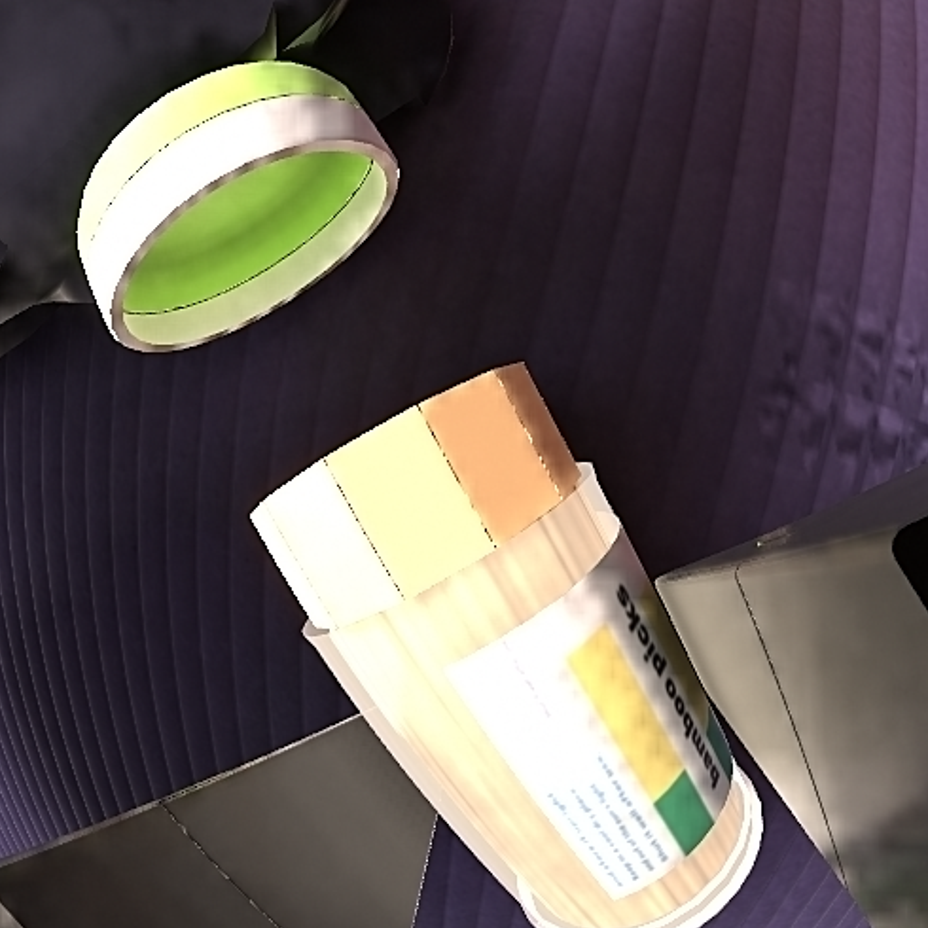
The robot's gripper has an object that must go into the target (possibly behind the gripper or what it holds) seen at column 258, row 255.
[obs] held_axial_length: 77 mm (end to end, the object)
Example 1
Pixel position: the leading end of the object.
(385, 438)
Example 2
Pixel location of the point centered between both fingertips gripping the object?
(551, 654)
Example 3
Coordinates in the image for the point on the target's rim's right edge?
(387, 185)
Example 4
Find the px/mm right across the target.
7.3
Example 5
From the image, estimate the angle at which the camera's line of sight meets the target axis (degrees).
64°
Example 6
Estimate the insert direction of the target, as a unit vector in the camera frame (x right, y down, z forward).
[-0.51, -0.83, -0.22]
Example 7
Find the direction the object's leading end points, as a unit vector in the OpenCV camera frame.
[-0.46, -0.86, -0.21]
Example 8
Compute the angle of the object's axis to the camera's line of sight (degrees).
86°
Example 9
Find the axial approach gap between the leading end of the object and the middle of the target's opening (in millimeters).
31.9 mm
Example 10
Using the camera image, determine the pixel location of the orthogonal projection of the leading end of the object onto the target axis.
(370, 449)
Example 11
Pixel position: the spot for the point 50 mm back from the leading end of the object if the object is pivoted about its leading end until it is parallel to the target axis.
(583, 731)
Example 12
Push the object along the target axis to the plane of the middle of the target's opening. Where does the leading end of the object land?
(271, 241)
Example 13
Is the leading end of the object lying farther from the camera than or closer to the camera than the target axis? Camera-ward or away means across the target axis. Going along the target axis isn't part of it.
closer
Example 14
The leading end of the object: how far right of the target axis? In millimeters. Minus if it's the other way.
+2.5
